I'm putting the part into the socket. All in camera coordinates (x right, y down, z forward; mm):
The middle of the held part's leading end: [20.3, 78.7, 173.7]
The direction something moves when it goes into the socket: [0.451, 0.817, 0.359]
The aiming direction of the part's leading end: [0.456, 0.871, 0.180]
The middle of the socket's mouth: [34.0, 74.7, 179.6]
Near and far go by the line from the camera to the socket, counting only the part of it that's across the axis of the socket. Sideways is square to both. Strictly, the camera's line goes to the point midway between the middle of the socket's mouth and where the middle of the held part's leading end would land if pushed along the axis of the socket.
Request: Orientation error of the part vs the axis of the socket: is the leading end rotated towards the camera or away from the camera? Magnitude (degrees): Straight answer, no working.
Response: towards, 10°
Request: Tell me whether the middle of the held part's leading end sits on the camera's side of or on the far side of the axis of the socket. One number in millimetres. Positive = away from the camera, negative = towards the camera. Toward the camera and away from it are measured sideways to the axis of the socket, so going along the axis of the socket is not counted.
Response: -3.0
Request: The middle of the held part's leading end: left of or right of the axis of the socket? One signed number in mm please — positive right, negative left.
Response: -14.3
